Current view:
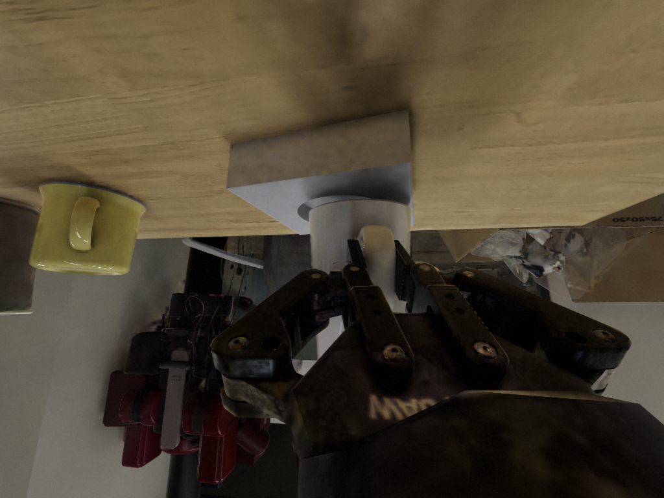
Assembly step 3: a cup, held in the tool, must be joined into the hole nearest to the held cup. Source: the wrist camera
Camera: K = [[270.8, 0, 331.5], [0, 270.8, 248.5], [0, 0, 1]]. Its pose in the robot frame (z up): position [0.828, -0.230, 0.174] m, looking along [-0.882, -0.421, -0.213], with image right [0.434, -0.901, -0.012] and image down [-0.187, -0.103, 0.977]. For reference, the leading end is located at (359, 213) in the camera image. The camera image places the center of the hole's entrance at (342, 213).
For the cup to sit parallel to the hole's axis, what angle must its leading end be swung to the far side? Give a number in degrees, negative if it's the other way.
6
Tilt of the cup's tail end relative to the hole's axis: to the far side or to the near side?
Far side
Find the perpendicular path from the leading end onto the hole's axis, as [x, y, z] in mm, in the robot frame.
[-29.7, -0.2, 0.0]
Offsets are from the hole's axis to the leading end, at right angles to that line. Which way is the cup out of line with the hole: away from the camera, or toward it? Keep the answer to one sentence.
It is out of line toward the camera.
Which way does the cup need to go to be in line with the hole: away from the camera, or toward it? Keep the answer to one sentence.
It needs to go away from the camera.
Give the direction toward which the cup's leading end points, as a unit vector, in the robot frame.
[0.08, 0.06, -0.99]
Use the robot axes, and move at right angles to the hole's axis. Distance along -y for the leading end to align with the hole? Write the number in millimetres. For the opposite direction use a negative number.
0.2
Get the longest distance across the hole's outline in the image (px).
91
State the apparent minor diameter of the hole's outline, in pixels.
32
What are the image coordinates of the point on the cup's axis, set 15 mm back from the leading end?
(359, 230)
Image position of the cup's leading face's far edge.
(357, 223)
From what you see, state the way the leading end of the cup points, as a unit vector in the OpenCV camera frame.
[-0.01, -0.99, 0.11]
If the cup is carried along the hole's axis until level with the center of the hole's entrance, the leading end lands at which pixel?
(358, 203)
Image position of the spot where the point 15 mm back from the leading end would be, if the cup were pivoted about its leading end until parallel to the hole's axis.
(359, 230)
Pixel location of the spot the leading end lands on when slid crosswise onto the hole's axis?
(342, 222)
